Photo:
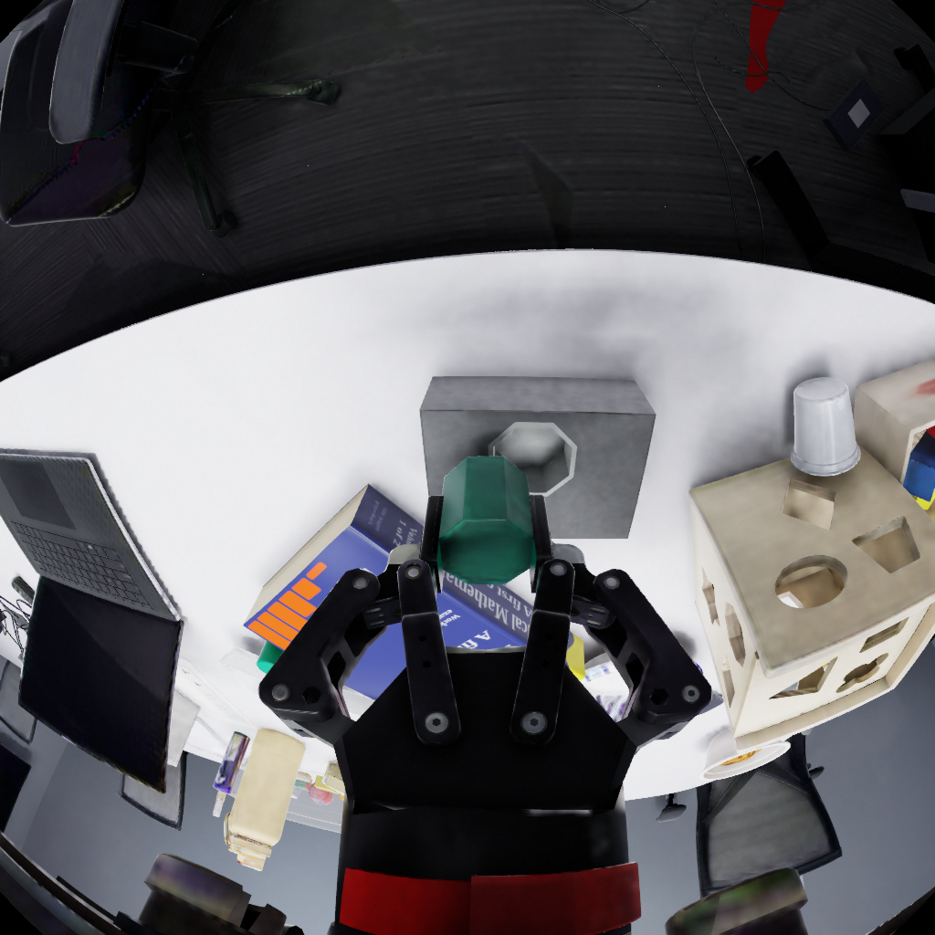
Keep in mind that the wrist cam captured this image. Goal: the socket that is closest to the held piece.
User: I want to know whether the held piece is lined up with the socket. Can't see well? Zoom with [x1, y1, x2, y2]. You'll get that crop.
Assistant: [370, 380, 610, 620]
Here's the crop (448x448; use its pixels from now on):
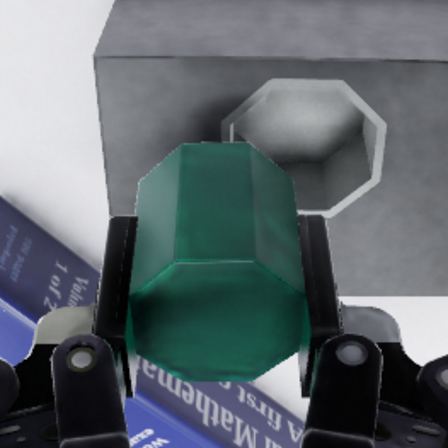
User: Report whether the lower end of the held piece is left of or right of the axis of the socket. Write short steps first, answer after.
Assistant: Leading end at (216, 204), socket at (303, 152)
Gap along the axis ≈ 23.0 mm
Pushed straight in, it lands at (220, 152)
Its miss has a component of 83.1 px left
Scale that way ≈ 3.76 px/mm
Offset = 83.1 / 3.76 = 22.1 mm
Answer: Left
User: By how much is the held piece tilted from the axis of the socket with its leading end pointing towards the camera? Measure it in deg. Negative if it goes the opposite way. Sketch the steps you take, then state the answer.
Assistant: Leading end at (216, 204)
30 mm back along its center line: (217, 292)
If it were straight, that would be at (209, 288)
The difference has a component of 4.3 px away from the camera
At about 3.4 px/mm, that's 4.3 / 3.4 = 1.3 mm
Its rear end leans asin(1.3 / 30) = 2° that way, so its leading end points towards the camera
Answer: 2
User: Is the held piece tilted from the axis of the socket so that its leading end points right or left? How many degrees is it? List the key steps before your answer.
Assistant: Leading end at (216, 204)
30 mm back along its center line: (217, 292)
If it were straight, that would be at (209, 288)
The difference has a component of 8.2 px right
At about 4.65 px/mm, that's 8.2 / 4.65 = 1.8 mm
Its rear end leans asin(1.8 / 30) = 3° that way, so its leading end points left
Answer: Left, 3 degrees
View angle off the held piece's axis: 39 degrees
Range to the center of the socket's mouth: 21.6 cm
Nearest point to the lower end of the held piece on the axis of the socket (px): (307, 204)
